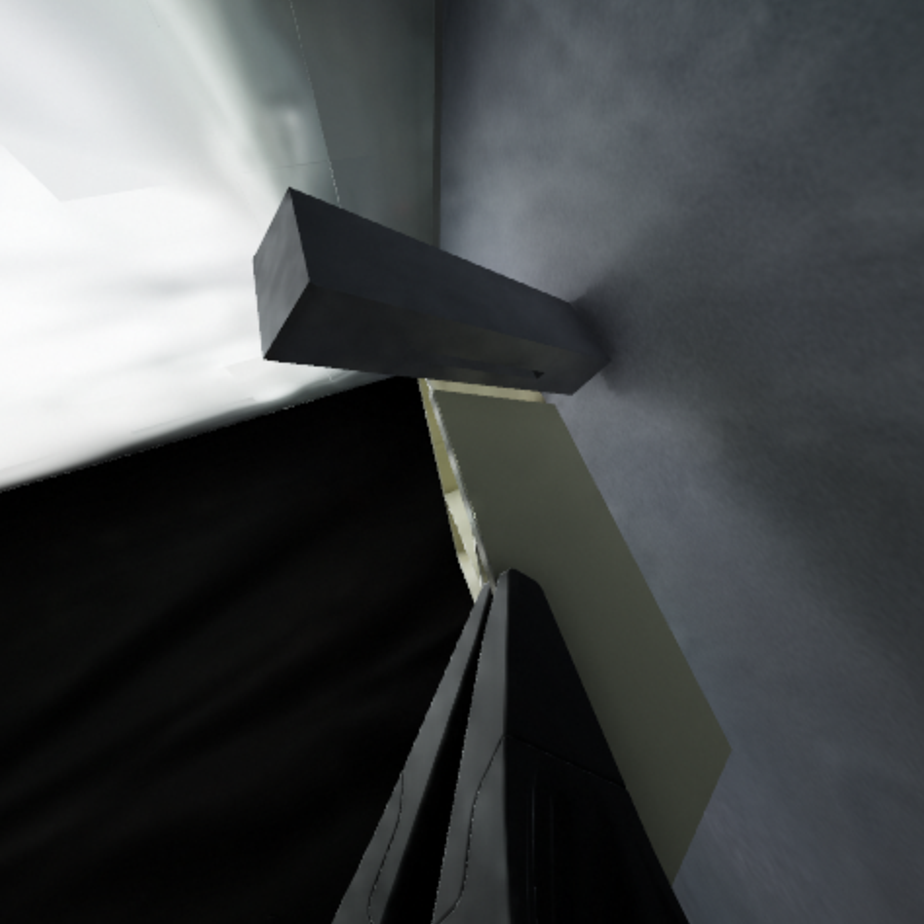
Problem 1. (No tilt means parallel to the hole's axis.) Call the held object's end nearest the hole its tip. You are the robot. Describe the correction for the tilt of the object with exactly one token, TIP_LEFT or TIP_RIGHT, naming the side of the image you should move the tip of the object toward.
TIP_LEFT
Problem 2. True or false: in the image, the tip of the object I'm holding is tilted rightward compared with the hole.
True
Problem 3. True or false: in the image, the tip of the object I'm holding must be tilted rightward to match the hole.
False
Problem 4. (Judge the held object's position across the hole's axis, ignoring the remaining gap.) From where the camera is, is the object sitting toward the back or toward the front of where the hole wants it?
back
